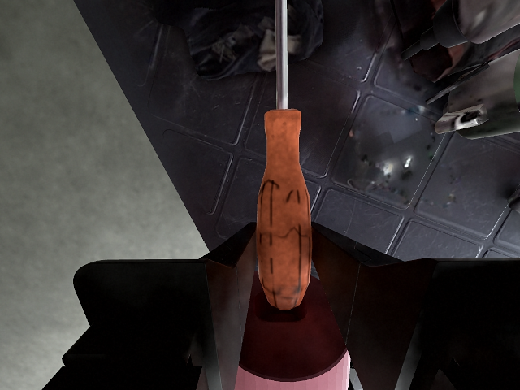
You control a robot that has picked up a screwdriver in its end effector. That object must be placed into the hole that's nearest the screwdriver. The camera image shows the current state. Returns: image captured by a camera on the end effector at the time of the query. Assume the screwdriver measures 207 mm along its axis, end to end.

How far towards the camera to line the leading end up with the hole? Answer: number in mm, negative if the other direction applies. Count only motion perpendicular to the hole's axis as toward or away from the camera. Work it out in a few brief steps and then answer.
Leading end at (284, 303), hole at (279, 304)
Gap along the axis ≈ 1.0 mm
Pushed straight in, it lands at (284, 305)
Its miss has a component of 0.8 px nearer to the camera
Scale that way ≈ 1.27 px/mm
Offset = 0.8 / 1.27 = 0.6 mm
So: -0.6

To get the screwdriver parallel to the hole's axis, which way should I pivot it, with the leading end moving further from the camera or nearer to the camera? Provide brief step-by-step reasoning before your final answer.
Leading end at (284, 303)
50 mm back along its center line: (283, 222)
If it were straight, that would be at (283, 223)
The difference has a component of 1.4 px further from the camera
At about 0.57 px/mm, that's 1.4 / 0.57 = 2.5 mm
Its tail end leans asin(2.5 / 50) = 3° that way, so its leading end points nearer to the camera
So: further

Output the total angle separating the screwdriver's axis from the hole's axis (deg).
3
